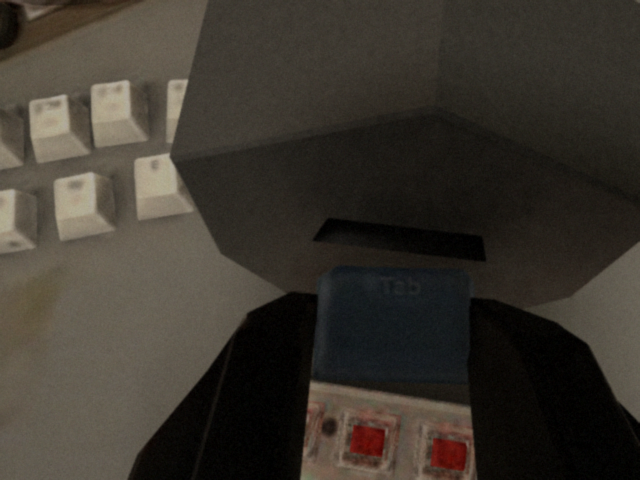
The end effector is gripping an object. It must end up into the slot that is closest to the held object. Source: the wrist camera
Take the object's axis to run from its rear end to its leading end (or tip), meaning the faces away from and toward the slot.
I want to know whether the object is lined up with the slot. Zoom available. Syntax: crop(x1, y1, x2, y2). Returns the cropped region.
crop(240, 130, 590, 480)
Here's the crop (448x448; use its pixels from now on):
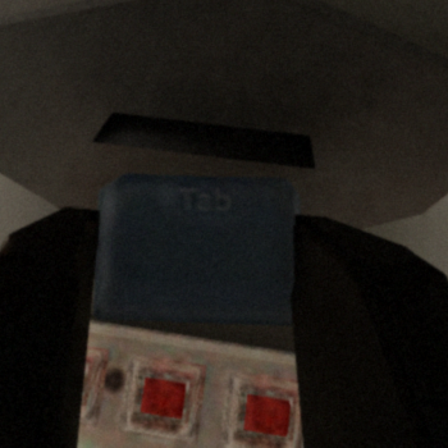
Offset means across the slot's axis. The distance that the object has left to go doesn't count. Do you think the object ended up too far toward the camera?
No
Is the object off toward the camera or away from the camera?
away from the camera
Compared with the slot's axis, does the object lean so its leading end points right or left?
left
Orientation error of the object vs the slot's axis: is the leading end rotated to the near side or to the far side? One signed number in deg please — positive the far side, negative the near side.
0
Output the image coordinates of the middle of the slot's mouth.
(206, 140)
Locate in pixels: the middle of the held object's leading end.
(201, 180)
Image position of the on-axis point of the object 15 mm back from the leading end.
(202, 292)
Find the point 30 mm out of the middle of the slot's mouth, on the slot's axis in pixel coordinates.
(181, 382)
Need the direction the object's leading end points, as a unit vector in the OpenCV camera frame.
[0.04, -0.93, 0.36]
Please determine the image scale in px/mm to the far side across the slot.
2.8
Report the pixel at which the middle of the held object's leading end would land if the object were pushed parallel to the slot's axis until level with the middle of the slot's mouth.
(203, 157)
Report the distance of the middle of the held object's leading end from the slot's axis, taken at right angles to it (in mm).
6.5 mm
